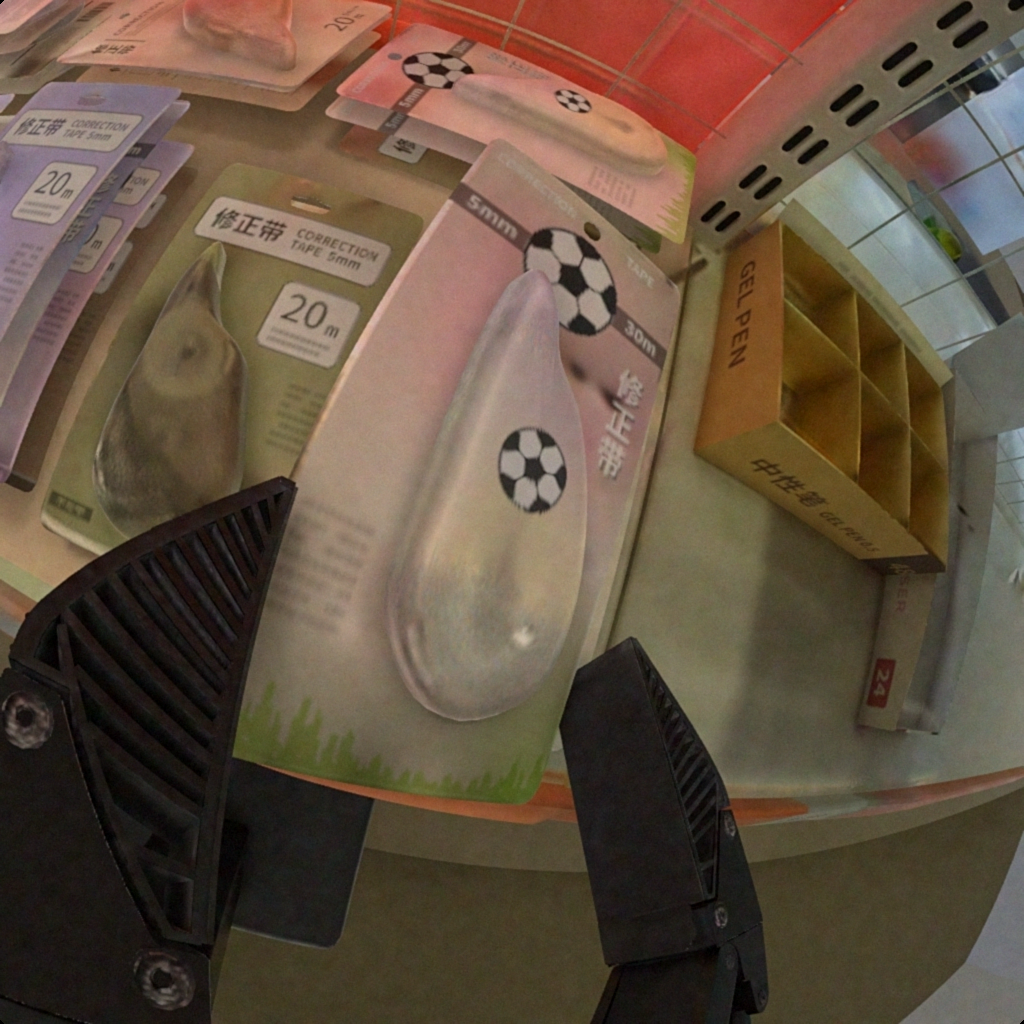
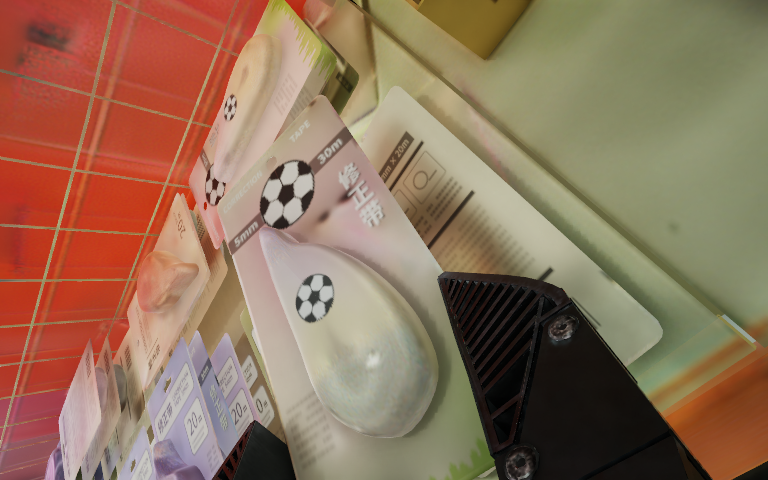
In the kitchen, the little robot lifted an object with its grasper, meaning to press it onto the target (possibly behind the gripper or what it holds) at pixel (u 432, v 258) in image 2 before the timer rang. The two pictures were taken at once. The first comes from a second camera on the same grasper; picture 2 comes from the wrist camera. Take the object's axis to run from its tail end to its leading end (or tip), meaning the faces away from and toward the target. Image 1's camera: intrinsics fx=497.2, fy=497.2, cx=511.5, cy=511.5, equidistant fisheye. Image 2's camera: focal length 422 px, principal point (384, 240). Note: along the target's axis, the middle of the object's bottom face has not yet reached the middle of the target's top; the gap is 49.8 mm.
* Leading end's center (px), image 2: (328, 281)
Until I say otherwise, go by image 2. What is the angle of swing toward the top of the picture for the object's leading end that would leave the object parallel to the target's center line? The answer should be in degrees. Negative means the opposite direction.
14
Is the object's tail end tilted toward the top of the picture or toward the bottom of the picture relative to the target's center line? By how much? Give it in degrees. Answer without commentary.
Up, 14°
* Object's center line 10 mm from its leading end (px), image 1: (538, 426)
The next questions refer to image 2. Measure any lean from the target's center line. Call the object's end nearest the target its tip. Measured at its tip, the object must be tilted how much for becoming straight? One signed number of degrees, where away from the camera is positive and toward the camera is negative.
-11°
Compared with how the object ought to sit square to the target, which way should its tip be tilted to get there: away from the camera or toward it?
Toward it
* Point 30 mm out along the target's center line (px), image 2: (387, 255)
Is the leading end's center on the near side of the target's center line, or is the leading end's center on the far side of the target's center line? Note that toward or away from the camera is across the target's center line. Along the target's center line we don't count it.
Far side
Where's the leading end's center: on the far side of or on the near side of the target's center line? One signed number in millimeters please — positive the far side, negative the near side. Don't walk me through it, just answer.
12.4
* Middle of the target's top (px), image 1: (507, 495)
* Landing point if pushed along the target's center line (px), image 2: (410, 281)
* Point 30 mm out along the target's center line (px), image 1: (541, 479)
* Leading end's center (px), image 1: (511, 434)
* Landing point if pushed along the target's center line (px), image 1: (462, 474)
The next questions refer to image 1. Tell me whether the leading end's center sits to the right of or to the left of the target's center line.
Left
